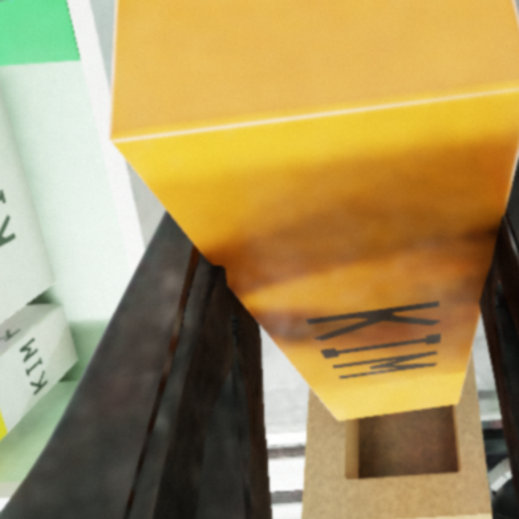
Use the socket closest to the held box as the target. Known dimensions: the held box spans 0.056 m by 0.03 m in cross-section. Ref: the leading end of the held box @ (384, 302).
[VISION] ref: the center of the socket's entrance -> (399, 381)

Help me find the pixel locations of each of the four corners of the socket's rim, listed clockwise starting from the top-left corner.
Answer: (347, 306), (444, 298), (461, 472), (344, 479)
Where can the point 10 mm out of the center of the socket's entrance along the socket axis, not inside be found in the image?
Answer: (396, 364)
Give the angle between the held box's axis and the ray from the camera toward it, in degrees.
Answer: 19
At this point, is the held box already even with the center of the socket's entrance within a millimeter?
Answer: no
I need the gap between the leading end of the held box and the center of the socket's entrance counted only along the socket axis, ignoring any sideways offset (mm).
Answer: 38.6
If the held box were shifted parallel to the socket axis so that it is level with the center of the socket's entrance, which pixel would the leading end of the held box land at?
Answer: (396, 376)
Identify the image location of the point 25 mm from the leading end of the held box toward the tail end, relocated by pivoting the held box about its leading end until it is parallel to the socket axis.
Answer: (373, 238)
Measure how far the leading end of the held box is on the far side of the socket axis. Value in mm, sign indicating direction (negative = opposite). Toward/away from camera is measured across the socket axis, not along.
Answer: 1.6
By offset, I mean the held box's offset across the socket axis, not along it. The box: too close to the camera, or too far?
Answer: Too far
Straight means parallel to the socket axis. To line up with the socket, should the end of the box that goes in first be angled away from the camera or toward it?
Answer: toward
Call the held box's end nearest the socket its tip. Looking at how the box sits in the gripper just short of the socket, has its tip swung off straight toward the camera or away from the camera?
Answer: Its tip has swung 16° away from the camera.
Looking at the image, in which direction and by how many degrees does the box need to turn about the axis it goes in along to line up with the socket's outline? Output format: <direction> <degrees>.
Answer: clockwise 4
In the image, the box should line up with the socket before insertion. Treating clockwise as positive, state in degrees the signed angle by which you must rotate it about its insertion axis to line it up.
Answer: +4°
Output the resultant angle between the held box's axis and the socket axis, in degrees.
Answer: 16
